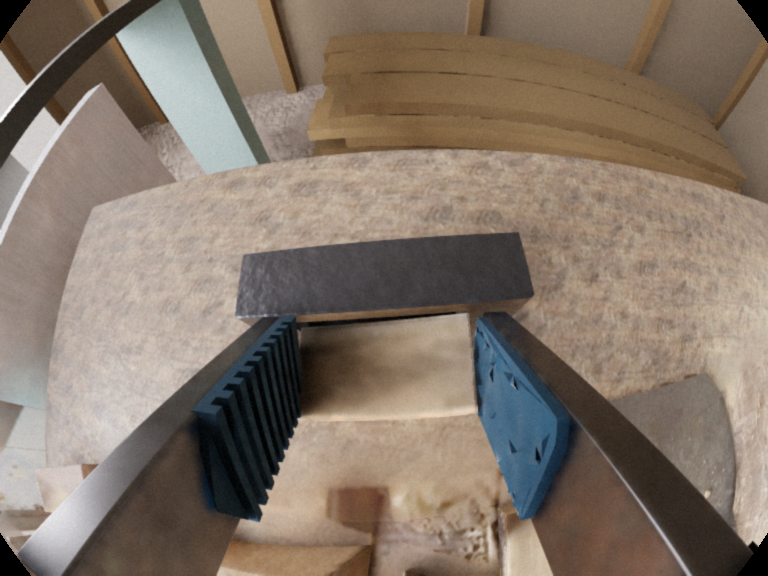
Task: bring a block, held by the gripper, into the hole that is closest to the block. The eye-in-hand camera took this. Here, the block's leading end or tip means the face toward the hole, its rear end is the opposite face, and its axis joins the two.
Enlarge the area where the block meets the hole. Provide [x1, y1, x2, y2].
[200, 180, 510, 490]
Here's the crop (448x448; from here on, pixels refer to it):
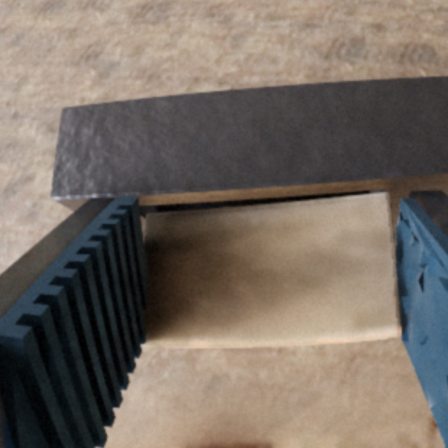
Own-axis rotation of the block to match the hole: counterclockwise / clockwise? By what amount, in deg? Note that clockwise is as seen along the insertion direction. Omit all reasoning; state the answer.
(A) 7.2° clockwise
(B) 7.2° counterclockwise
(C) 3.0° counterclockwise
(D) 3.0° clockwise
A
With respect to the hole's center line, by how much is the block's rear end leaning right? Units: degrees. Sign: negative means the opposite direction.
-0.8
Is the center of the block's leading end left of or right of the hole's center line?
Right
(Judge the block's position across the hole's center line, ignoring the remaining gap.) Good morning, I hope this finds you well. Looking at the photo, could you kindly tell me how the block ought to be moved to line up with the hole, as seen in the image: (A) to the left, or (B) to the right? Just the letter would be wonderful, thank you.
A
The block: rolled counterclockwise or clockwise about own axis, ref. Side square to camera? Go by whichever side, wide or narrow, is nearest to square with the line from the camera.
Counterclockwise
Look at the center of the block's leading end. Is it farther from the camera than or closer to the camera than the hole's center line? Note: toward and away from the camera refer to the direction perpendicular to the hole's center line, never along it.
Closer
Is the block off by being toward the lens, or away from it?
Toward the lens, 2.7 mm.
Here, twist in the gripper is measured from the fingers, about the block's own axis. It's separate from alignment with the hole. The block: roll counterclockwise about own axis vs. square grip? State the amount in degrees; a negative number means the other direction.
9.8
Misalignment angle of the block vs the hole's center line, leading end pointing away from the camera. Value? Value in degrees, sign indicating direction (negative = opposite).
1.0
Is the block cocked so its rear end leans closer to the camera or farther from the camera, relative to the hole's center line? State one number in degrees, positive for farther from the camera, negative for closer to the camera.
-1.0
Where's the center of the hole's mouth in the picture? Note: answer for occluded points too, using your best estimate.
[260, 211]
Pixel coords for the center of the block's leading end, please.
[269, 213]
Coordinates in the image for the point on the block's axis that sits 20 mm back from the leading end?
[273, 321]
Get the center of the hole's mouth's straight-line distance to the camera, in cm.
8.7 cm
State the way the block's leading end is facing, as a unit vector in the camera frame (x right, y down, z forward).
[-0.04, -0.92, 0.39]
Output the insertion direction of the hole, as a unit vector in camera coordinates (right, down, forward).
[-0.05, -0.93, 0.38]
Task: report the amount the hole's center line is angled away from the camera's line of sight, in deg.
74.9°
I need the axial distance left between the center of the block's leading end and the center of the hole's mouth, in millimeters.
1.1 mm
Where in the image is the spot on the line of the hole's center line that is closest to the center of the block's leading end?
[260, 217]
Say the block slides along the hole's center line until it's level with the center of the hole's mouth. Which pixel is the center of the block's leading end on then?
[268, 207]
